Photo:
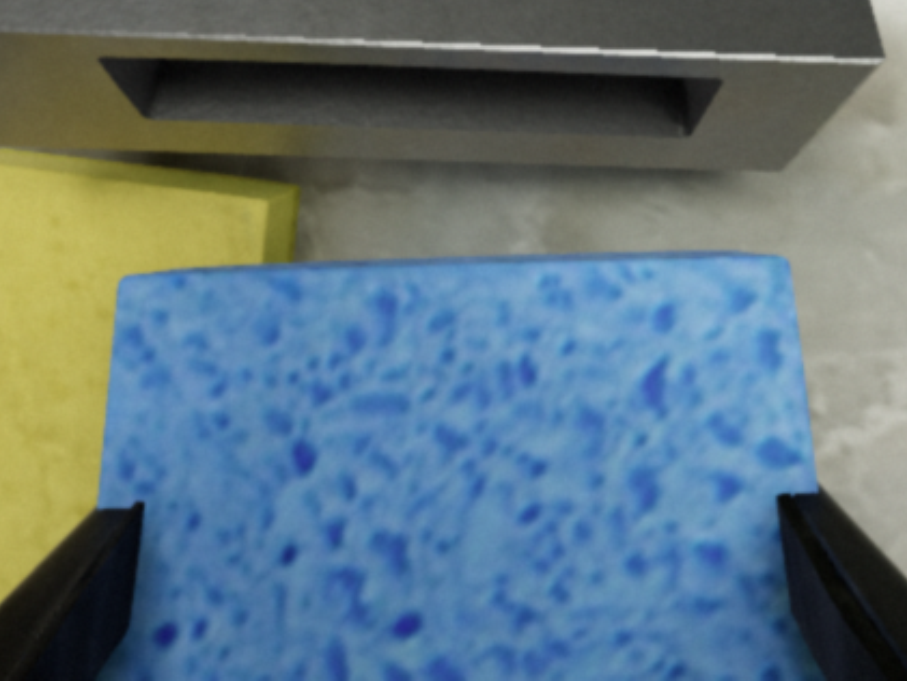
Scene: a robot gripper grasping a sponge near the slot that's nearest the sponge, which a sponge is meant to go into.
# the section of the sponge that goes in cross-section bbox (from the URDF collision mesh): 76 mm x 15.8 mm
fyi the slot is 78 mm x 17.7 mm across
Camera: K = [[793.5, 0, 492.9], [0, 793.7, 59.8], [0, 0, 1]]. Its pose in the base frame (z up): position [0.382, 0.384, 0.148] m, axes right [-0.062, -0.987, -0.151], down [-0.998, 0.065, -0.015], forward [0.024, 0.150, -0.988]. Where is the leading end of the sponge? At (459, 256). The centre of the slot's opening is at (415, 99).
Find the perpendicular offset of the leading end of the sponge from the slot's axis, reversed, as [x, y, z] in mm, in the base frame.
[1.4, 6.2, 2.5]
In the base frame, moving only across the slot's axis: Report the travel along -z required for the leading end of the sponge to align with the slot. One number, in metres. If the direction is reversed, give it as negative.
-0.0025
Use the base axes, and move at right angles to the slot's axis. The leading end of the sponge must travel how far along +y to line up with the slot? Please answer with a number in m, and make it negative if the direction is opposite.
+0.0062
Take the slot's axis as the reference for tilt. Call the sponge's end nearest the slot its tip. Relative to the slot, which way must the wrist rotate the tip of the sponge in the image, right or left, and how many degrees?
Right, 4 degrees
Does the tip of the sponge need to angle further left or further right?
Further right
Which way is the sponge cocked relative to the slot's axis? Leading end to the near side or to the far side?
near side
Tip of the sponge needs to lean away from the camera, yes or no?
Yes
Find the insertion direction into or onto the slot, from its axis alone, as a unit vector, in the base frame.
[0.87, 0.00, -0.49]
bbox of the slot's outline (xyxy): [93, 55, 726, 138]
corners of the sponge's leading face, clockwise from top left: (116, 265), (788, 245), (742, 248), (167, 265)
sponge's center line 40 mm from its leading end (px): (466, 632)
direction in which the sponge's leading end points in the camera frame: [-0.03, -0.97, 0.25]
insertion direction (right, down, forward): [0.02, -0.86, 0.51]
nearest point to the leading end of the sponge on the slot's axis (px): (403, 250)
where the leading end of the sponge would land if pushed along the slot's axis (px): (465, 107)
